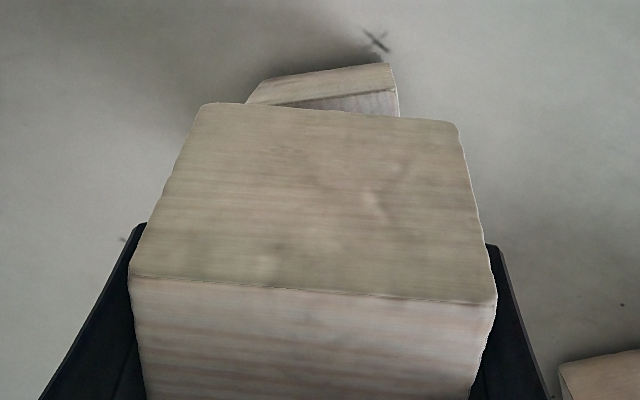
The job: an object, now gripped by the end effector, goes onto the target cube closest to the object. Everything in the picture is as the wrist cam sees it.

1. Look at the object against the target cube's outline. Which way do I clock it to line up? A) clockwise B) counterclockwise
B
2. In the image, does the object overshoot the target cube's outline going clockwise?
Yes.
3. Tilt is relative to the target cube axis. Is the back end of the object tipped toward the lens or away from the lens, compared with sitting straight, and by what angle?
Away from the lens, 15.0°
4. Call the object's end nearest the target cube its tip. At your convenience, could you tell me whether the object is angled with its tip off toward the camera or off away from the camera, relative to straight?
Toward
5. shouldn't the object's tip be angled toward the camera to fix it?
no
